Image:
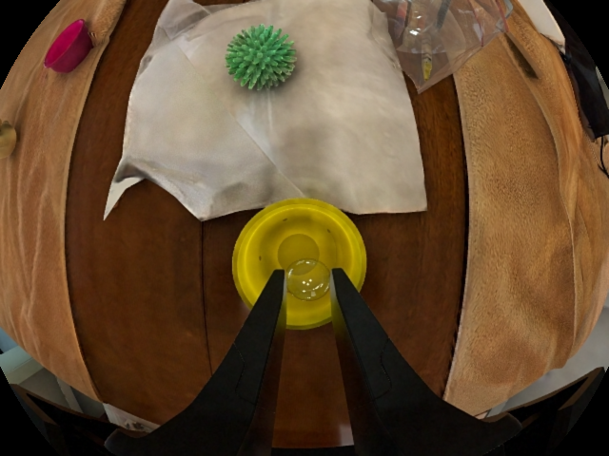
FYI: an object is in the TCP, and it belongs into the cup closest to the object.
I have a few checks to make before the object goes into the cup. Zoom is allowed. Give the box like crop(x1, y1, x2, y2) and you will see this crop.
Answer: crop(190, 110, 470, 390)
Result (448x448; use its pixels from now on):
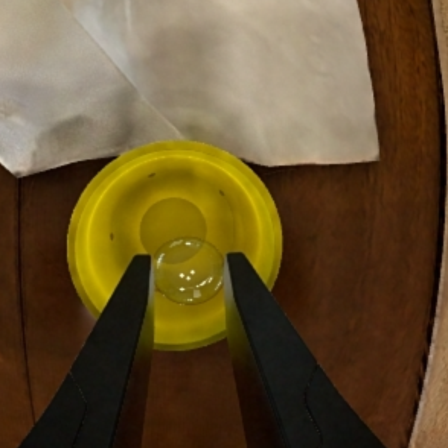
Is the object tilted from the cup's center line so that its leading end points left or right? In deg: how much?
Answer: 1° left
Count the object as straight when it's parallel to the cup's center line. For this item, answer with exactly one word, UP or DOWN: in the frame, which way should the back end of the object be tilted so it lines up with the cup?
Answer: UP
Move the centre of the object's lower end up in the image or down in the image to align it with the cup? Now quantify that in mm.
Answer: 3.2 mm up
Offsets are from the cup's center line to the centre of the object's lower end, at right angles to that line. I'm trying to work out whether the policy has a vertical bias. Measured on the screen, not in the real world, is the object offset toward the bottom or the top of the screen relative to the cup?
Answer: Bottom
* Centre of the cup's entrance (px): (175, 252)
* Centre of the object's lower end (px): (187, 267)
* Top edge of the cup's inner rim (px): (175, 148)
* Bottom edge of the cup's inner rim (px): (176, 344)
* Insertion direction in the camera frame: [-0.05, -0.04, 1.00]
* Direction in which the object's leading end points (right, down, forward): [-0.07, -0.21, 0.98]
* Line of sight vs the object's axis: 25°
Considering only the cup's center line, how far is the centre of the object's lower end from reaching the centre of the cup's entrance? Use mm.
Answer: Unclear from nearly end-on: about 0 to 9 mm. A look from the side would settle it.
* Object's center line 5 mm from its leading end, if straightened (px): (189, 272)
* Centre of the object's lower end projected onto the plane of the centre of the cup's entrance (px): (187, 263)
